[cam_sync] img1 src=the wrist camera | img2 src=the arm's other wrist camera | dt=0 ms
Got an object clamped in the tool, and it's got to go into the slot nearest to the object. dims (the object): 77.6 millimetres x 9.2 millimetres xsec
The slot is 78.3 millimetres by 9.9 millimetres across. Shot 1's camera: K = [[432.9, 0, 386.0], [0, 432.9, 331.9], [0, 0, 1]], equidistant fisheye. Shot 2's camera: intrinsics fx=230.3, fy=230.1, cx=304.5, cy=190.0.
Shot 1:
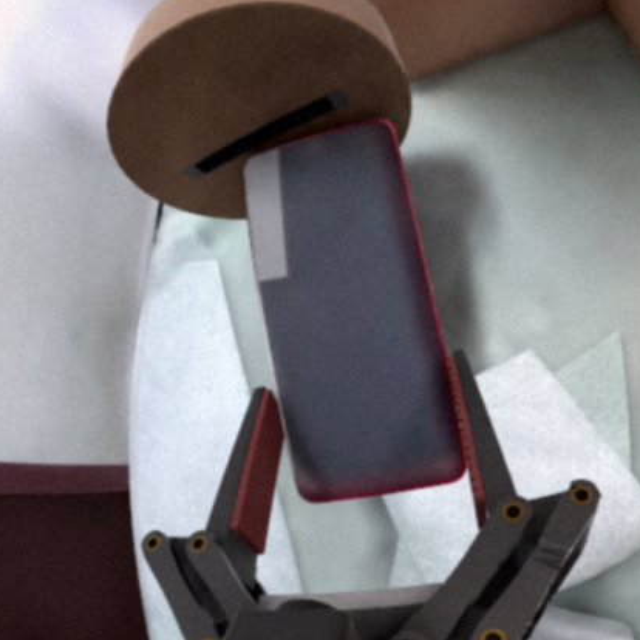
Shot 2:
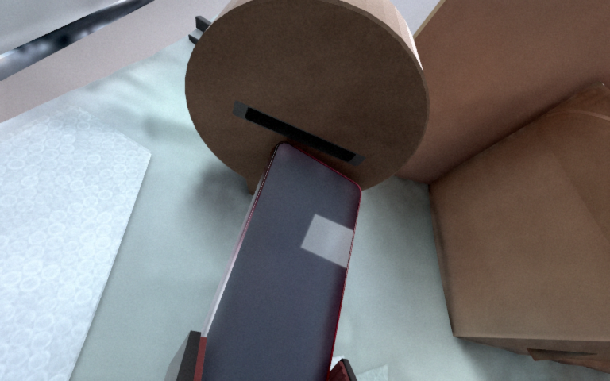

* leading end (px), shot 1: (315, 139)
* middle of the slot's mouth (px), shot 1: (259, 136)
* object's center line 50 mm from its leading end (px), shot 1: (331, 231)
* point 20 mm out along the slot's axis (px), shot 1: (261, 166)
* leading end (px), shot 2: (322, 165)
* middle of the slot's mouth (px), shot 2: (303, 137)
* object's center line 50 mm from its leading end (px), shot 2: (304, 230)
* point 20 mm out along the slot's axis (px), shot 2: (298, 159)
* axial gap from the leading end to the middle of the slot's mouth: 4 mm
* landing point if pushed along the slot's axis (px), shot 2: (322, 161)
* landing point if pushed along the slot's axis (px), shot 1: (314, 133)

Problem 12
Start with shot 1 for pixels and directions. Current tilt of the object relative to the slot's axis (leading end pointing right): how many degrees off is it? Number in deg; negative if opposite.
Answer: -2

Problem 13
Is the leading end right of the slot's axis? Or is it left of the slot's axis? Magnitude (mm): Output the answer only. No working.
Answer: right, 27 mm

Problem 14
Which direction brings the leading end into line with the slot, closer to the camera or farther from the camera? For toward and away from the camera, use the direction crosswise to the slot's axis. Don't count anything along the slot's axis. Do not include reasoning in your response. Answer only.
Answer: closer

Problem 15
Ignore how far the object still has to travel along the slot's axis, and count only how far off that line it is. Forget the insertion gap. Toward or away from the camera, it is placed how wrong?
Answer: Too far away from the camera

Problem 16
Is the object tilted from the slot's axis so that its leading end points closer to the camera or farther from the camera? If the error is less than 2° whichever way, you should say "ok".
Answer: closer

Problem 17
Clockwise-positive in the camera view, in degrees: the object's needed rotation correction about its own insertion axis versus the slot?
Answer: -11°

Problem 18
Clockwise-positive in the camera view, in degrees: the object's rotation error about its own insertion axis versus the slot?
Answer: 11°

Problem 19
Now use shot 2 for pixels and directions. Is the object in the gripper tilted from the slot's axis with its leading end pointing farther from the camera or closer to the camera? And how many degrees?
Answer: closer, 10°
